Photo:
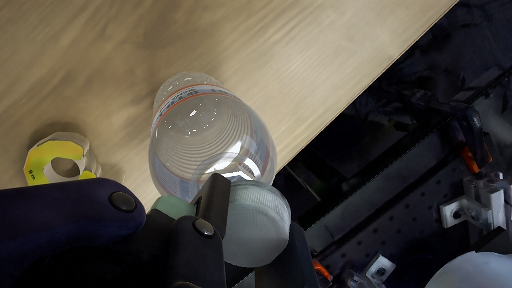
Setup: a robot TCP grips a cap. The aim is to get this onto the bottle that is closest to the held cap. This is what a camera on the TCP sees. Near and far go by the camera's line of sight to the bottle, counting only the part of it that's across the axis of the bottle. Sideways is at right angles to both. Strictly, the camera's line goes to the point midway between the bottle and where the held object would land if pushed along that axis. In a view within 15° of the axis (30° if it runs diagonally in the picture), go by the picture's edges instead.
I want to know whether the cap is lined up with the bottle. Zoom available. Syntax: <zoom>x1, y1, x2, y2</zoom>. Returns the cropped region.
<zoom>180, 150, 310, 280</zoom>
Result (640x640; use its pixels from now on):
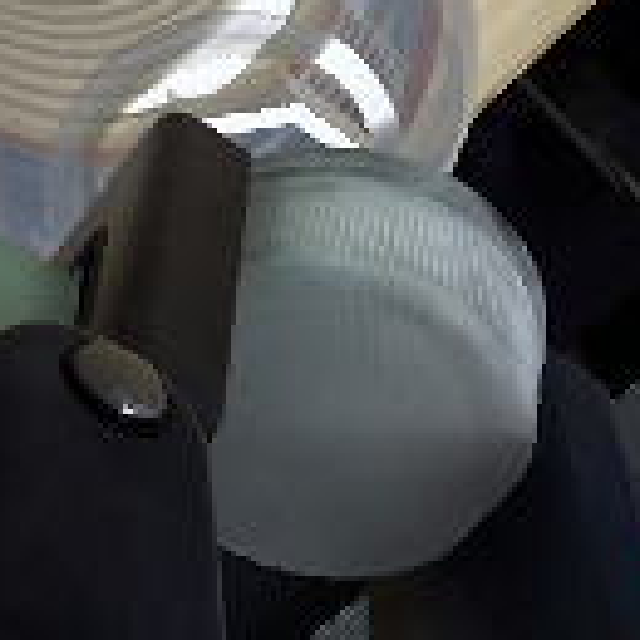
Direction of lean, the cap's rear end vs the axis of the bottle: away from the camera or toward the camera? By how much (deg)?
2° away
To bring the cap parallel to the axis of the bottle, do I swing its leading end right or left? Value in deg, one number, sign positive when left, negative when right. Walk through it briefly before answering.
Leading end at (344, 313)
10 mm back along its center line: (328, 407)
If it were straight, that would be at (380, 383)
The difference has a component of 56.7 px left
At about 15.1 px/mm, that's 56.7 / 15.1 = 3.8 mm
Its rear end leans asin(3.8 / 10) = 22° that way, so its leading end points right
=> 22
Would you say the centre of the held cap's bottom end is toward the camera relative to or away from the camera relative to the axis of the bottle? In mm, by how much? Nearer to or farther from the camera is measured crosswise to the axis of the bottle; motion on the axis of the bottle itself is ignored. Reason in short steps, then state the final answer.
Leading end at (344, 313), bottle at (255, 243)
Gap along the axis ≈ 12.2 mm
Pushed straight on, it lands at (307, 240)
Its miss has a component of 19.4 px away from the camera
Scale that way ≈ 11.33 px/mm
Offset = 19.4 / 11.33 = 1.7 mm
=> 1.7 mm away
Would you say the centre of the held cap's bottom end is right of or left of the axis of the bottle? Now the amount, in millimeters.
3.8 mm right
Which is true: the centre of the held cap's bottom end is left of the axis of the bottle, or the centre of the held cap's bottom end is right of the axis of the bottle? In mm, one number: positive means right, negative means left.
3.8
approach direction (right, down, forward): [-0.25, -0.29, 0.92]
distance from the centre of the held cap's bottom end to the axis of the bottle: 4.2 mm
